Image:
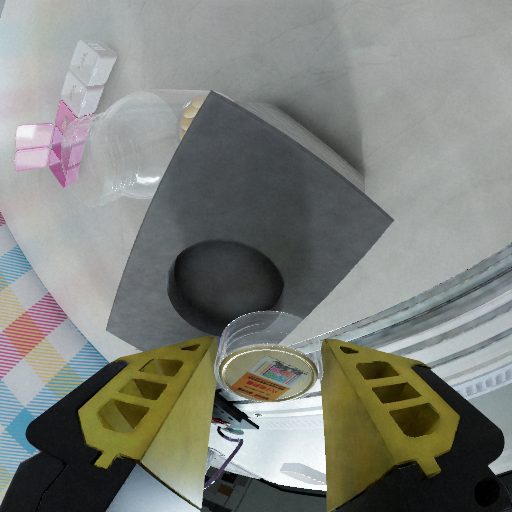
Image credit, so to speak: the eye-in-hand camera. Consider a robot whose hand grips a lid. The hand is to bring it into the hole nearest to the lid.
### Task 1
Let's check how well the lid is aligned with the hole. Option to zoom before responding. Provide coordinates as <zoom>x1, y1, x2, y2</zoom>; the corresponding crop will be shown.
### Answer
<zoom>120, 170, 410, 460</zoom>
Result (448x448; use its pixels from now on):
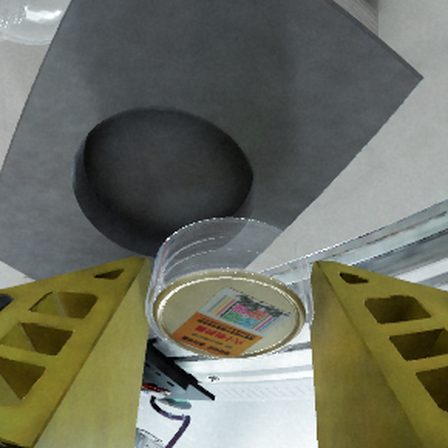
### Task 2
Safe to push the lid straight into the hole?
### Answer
No. Shift the lid 18.6 mm left and 21.5 mm toward the camera. Then slide it straight in.
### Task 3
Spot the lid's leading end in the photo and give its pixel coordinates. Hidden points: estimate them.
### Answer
(231, 275)
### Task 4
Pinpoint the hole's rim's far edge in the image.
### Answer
(159, 258)
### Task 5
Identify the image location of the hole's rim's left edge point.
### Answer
(71, 182)
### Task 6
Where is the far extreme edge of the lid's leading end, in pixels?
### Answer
(222, 318)
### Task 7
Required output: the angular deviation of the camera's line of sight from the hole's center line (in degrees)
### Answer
37.9°
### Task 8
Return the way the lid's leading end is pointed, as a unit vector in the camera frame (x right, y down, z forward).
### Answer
[0.08, -0.46, 0.89]
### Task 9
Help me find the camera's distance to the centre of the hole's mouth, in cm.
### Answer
9.0 cm
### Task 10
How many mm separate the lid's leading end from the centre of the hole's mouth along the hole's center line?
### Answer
3.1 mm
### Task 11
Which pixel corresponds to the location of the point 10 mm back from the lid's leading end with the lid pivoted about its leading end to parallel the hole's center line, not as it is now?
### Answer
(231, 306)
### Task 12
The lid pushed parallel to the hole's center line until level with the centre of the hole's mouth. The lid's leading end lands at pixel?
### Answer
(231, 266)
